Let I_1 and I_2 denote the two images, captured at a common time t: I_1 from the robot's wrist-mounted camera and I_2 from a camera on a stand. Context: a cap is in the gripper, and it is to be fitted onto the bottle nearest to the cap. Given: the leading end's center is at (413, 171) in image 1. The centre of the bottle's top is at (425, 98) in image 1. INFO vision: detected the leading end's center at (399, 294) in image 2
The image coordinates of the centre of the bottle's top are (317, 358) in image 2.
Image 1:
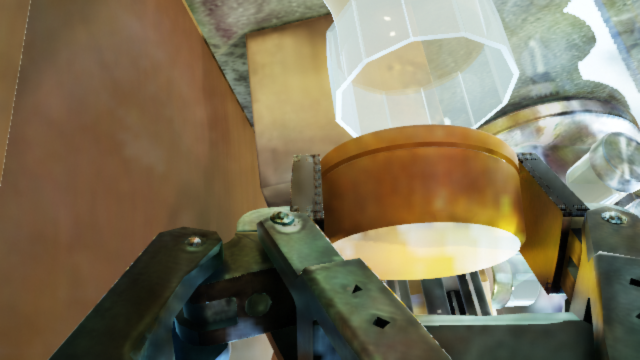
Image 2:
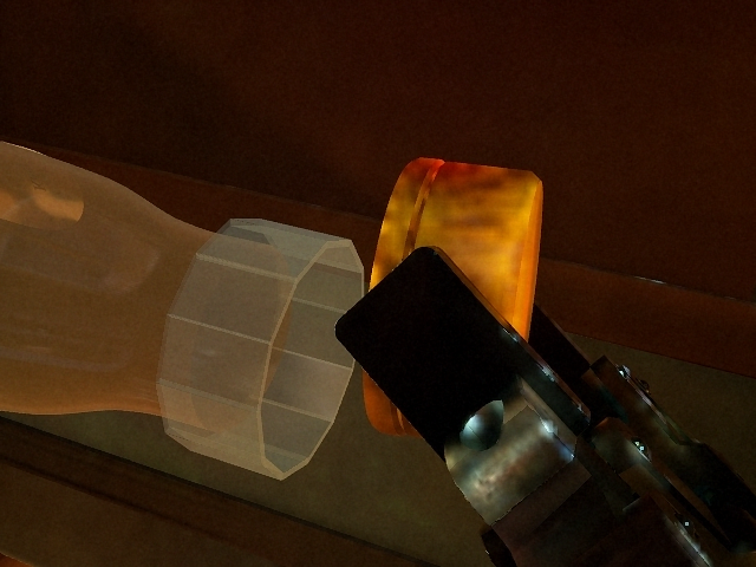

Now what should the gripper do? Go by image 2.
Swing the cap's back end 6.2° down in the image and 5.3° closer to the camera, pivoting on its leading end. Shift the cap 15.8 mm down in the image. Then guide it straight on.
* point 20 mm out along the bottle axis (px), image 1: (442, 163)
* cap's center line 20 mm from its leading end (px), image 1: (419, 241)
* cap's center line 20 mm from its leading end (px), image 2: (504, 309)
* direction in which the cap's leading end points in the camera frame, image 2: [-0.97, -0.13, 0.22]
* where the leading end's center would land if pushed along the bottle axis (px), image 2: (340, 279)
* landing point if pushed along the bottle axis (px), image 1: (404, 133)
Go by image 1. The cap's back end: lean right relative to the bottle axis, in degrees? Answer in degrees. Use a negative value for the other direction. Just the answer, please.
-7.4
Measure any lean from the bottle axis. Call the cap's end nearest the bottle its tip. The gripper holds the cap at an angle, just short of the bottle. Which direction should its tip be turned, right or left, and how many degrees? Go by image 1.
Left, 7.4 degrees
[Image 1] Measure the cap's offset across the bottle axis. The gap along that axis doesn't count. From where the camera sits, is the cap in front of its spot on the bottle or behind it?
behind
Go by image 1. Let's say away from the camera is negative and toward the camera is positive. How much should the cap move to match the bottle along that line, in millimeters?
+14.0 mm
